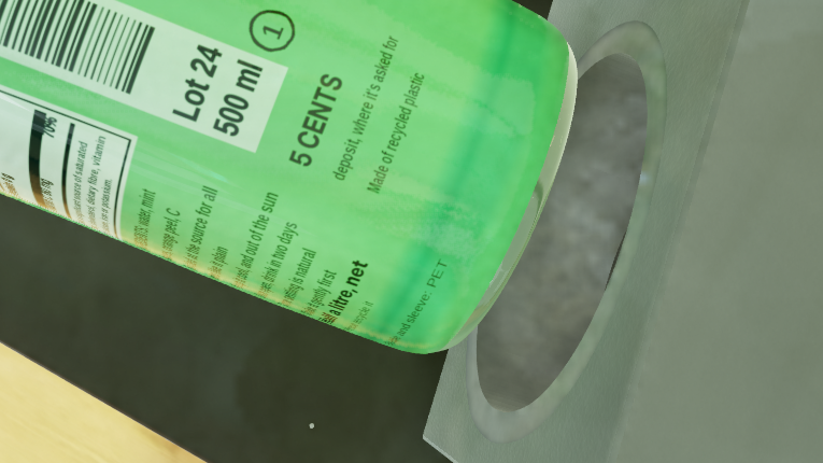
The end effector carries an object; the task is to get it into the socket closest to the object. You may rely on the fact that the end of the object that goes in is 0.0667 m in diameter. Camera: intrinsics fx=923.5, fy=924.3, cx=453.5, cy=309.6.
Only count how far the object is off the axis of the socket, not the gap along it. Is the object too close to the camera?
No.

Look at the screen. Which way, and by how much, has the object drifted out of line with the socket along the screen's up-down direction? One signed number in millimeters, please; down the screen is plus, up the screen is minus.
-2.6 mm

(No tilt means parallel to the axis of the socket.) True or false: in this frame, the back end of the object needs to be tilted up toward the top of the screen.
False

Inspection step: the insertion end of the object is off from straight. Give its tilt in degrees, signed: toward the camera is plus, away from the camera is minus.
3°
